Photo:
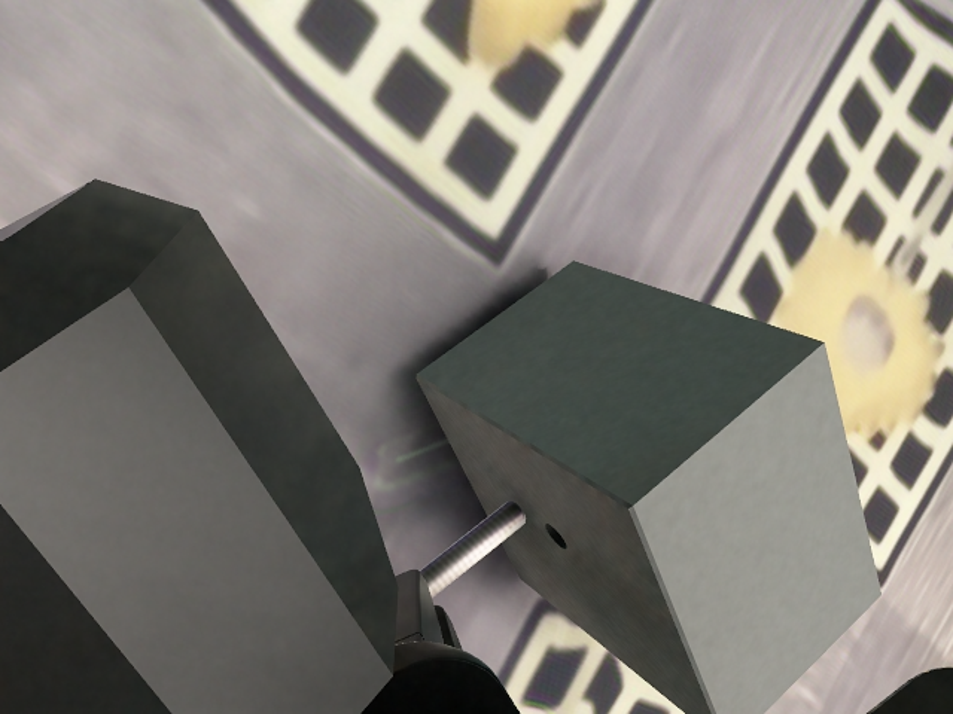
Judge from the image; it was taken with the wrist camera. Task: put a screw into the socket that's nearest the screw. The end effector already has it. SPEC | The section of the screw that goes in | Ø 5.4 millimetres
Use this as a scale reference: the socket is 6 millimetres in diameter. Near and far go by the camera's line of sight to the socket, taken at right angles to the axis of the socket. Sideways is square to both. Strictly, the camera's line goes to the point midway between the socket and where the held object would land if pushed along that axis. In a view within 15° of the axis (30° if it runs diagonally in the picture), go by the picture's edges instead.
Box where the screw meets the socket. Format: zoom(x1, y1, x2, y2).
zoom(380, 400, 630, 650)
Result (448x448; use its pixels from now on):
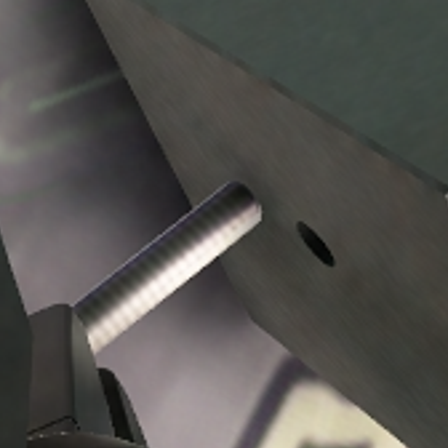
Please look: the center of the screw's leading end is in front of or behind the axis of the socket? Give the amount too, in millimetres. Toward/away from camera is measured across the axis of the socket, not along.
behind, 4 mm
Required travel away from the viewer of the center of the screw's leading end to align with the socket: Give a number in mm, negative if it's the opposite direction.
-4
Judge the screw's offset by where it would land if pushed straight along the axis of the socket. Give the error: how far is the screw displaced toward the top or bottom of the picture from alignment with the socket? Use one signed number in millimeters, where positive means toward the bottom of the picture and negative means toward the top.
-8 mm
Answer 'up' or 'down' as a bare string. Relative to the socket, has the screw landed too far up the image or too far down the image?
up
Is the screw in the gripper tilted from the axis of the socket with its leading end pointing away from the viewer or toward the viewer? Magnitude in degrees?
0 degrees
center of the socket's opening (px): x=315, y=244
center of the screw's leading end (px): x=249, y=197
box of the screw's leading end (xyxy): [233, 177, 266, 217]
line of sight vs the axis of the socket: 75 degrees
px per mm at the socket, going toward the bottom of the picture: 9.6
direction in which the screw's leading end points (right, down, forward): [0.77, -0.56, 0.30]
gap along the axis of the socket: 1 mm
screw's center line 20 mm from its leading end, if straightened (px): x=106, y=313
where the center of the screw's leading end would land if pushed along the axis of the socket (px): x=259, y=189
